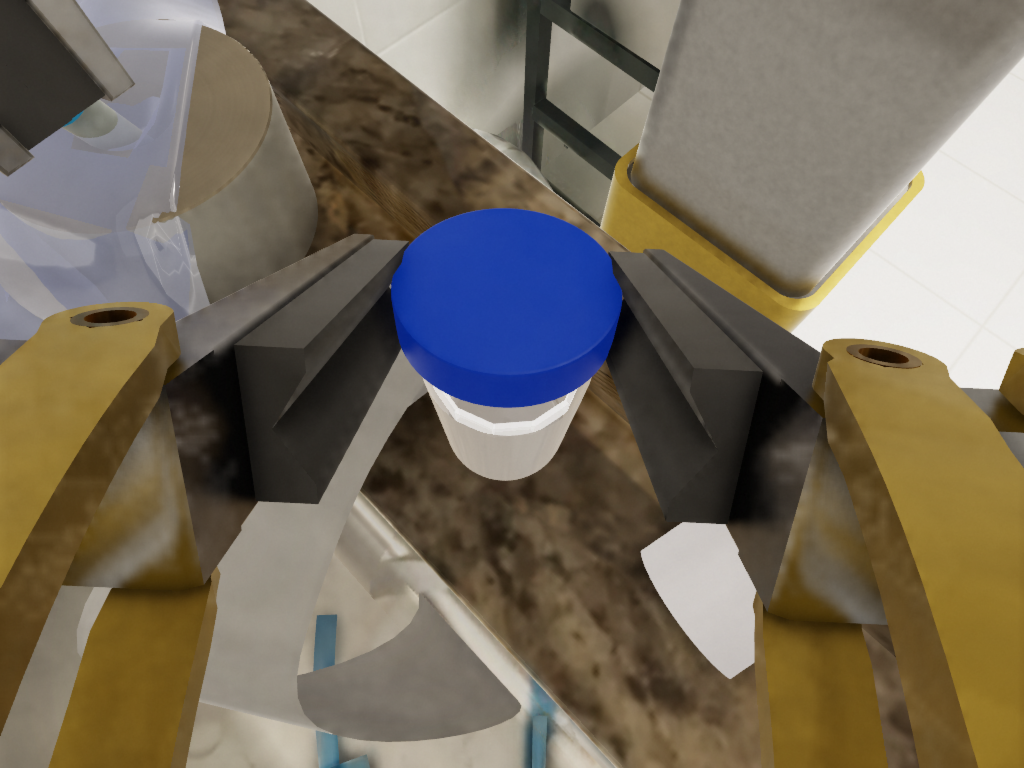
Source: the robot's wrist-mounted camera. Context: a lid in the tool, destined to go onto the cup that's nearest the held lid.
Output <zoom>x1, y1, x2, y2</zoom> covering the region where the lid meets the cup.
<zoom>320, 100, 720, 500</zoom>
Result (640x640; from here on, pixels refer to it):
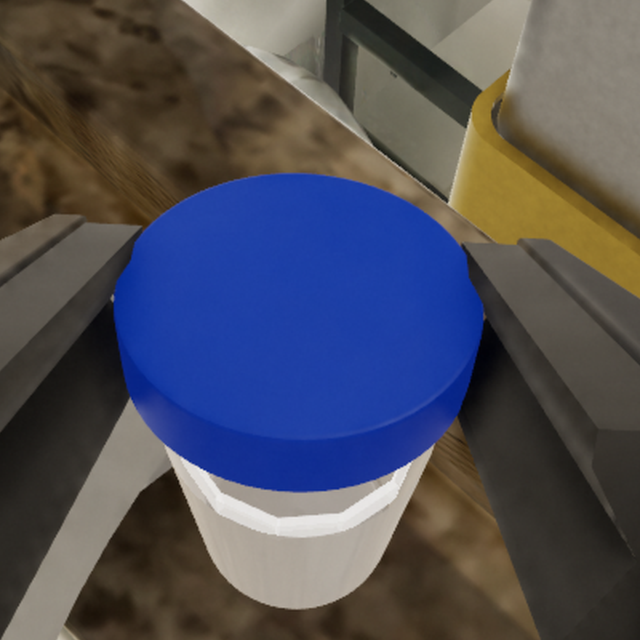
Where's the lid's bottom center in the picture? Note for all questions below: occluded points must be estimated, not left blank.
(297, 346)
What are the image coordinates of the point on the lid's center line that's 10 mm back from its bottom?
(299, 292)
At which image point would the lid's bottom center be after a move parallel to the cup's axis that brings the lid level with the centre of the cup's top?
(295, 428)
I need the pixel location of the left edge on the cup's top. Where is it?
(173, 405)
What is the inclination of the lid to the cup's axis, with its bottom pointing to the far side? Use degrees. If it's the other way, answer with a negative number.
-12
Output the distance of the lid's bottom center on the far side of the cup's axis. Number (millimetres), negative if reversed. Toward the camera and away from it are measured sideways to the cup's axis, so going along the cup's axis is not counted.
-3
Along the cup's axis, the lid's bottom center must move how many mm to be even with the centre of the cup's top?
26 mm
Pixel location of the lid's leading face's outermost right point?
(470, 352)
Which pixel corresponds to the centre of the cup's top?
(299, 408)
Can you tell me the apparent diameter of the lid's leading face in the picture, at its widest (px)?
348
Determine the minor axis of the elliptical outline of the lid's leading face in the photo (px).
263
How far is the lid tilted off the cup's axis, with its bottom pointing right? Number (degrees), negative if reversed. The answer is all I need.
-1
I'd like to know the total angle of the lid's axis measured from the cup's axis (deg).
12
